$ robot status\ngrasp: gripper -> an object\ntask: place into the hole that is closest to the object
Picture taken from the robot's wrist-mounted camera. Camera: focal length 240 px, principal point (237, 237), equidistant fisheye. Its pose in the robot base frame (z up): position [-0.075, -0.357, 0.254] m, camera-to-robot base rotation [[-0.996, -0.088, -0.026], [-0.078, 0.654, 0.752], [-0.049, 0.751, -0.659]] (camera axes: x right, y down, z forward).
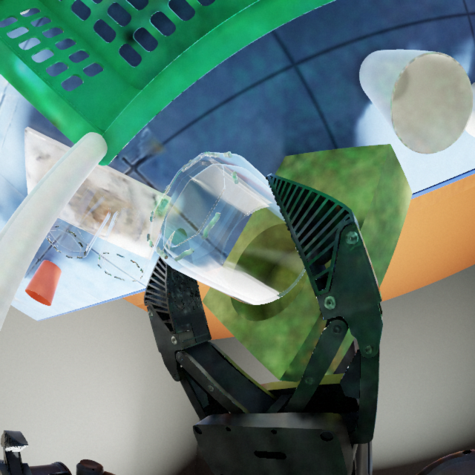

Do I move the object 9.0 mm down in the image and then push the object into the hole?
No. Swing the object's rear end 14.3° away from the camera, pivoting on its leading end. Then make that move, and guide it straight in.

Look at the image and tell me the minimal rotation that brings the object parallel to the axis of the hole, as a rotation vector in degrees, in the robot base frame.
[7, 8, 9]

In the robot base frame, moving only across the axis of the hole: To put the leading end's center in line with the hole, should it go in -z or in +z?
+z

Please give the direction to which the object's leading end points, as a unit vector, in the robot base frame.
[-0.65, 0.74, -0.19]

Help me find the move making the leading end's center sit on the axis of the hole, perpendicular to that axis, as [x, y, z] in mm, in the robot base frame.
[4.2, 5.2, 6.0]
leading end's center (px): (261, 250)
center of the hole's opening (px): (266, 269)
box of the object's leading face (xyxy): [220, 203, 312, 304]
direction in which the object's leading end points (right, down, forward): [0.60, 0.40, 0.69]
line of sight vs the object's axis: 39.5°
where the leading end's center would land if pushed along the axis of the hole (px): (272, 258)
